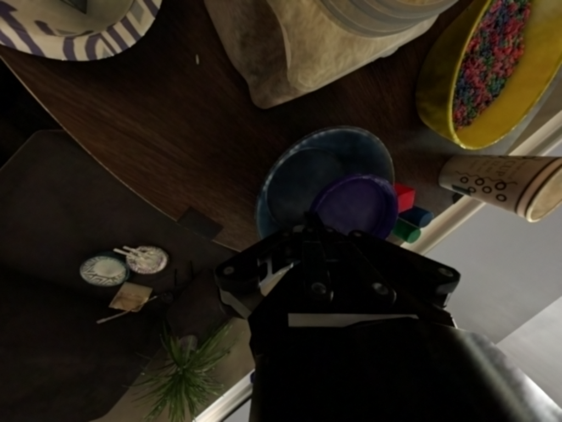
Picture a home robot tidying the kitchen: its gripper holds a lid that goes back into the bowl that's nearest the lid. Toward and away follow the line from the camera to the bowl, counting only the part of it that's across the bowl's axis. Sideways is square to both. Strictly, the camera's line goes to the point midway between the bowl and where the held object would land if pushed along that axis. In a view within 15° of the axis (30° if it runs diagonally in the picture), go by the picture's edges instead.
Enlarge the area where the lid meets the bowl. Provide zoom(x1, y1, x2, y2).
zoom(230, 100, 490, 360)
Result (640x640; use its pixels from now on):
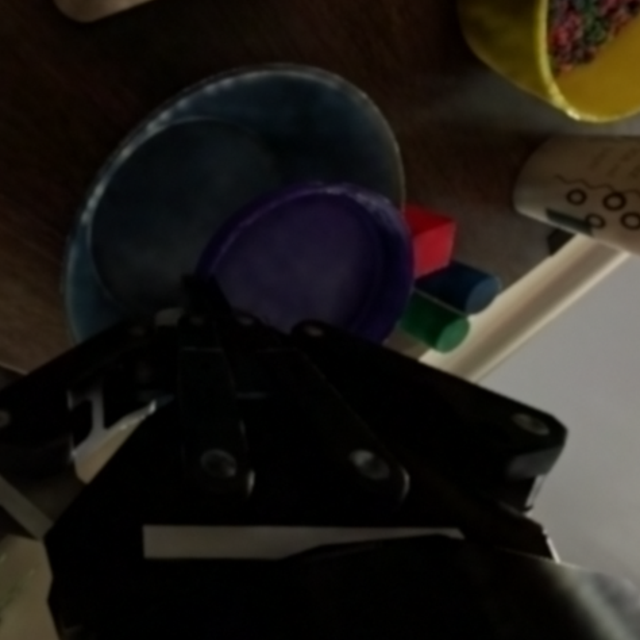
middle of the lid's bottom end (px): [288, 286]
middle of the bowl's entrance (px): [245, 273]
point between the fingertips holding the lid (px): [195, 296]
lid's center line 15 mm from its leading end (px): [307, 302]
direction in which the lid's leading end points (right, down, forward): [-0.18, -0.38, 0.91]
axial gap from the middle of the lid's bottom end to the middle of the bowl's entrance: 19 mm
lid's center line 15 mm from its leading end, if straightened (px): [311, 303]
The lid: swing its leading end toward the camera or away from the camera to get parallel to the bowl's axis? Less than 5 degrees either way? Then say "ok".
toward
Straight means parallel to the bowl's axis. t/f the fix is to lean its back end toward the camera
false
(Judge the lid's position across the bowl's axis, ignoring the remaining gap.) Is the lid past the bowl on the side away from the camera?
Yes
